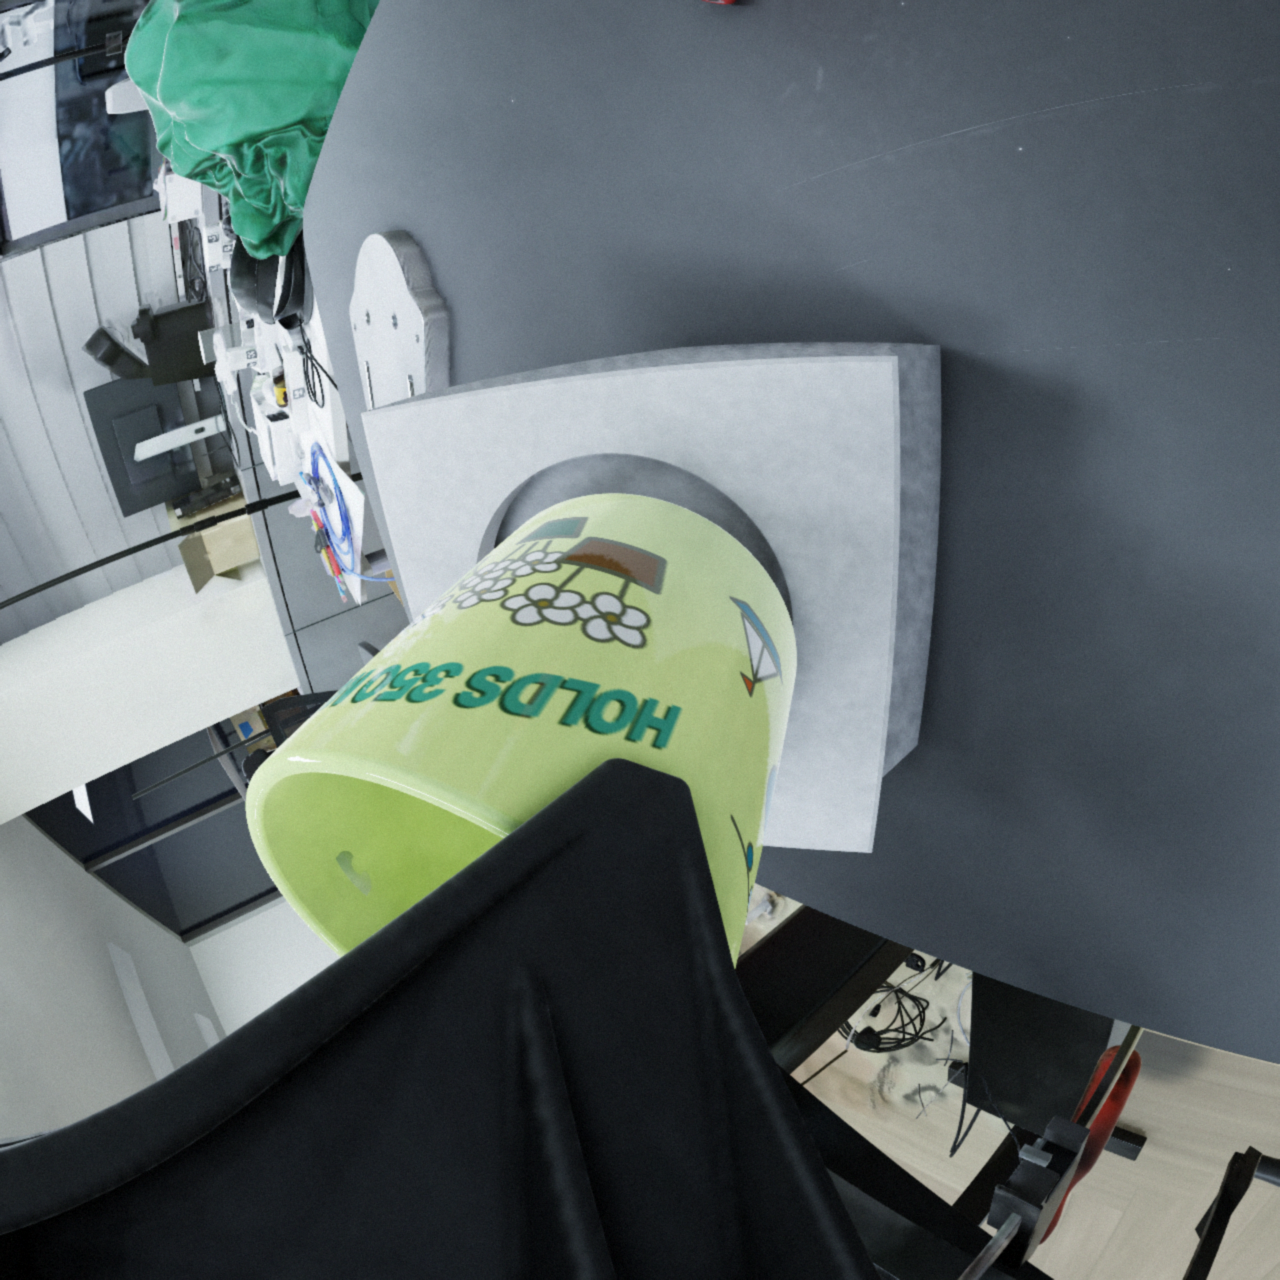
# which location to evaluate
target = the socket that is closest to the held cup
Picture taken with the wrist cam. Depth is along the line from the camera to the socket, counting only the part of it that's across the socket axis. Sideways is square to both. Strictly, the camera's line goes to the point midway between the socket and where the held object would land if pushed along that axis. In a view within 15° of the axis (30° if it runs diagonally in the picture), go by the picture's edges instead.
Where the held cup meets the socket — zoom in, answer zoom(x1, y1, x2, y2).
zoom(300, 310, 1000, 1010)
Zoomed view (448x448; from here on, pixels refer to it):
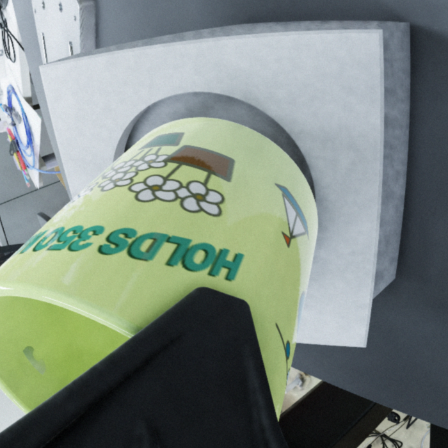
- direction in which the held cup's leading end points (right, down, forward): [0.29, -0.52, 0.80]
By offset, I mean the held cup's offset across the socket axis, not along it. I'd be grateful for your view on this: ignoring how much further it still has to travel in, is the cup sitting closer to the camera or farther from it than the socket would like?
farther
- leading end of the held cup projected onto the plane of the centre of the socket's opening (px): [218, 207]
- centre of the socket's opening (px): [206, 197]
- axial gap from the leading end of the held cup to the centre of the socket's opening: 6.1 mm
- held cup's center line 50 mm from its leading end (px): [166, 297]
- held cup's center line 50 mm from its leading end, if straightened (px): [167, 291]
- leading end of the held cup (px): [214, 214]
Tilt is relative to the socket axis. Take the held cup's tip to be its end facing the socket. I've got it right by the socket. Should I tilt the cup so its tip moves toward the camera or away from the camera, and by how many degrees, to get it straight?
Tip away from the camera, 3°
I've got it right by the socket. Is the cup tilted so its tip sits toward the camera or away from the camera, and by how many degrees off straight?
Tip toward the camera, 3°
